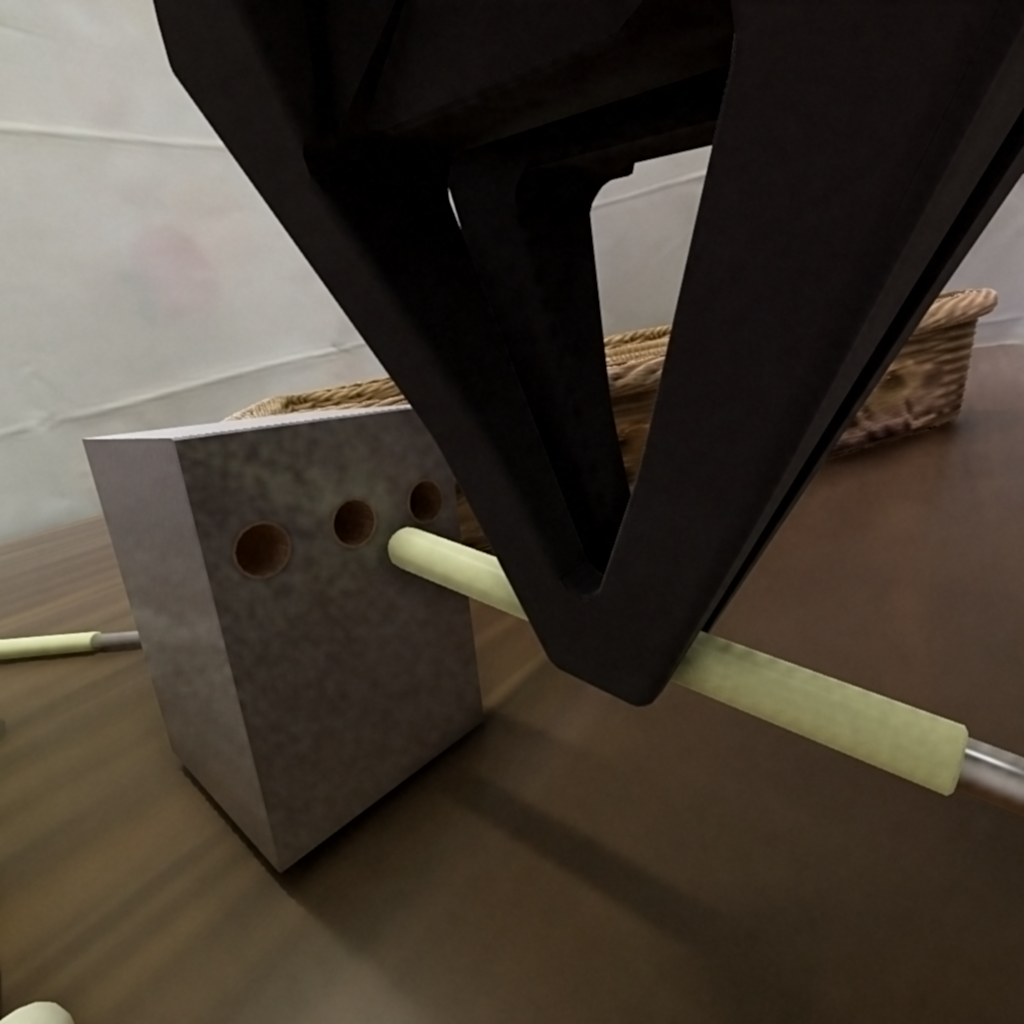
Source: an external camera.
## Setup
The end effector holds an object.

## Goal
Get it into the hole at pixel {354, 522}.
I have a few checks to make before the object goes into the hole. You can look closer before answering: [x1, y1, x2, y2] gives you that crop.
[270, 440, 550, 720]
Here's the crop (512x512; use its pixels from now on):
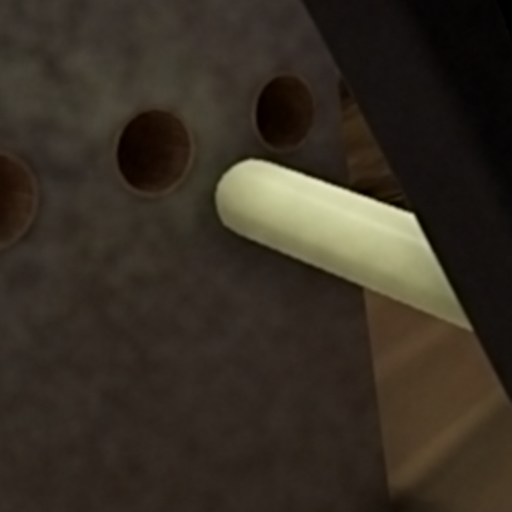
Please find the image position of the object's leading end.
(236, 191)
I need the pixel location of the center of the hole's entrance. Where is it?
(154, 151)
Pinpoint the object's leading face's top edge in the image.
(245, 158)
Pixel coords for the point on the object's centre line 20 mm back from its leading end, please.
(378, 246)
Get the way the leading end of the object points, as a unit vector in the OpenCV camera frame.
[-0.75, -0.20, 0.63]
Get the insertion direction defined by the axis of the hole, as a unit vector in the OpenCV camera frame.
[-0.75, -0.09, 0.66]
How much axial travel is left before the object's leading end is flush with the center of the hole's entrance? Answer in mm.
2.9 mm
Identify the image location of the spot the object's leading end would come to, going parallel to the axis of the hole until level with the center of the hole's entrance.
(218, 187)
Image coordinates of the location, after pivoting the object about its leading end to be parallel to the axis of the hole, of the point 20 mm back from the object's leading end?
(378, 220)
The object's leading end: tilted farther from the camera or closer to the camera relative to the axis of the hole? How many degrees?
Closer, 2.3°
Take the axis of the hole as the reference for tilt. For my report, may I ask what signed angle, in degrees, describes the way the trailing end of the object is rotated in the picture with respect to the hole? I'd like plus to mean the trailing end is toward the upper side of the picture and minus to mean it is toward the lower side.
-6.3°
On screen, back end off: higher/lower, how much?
Lower, 6.3°
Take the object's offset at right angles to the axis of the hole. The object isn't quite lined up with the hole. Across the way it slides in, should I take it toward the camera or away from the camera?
toward
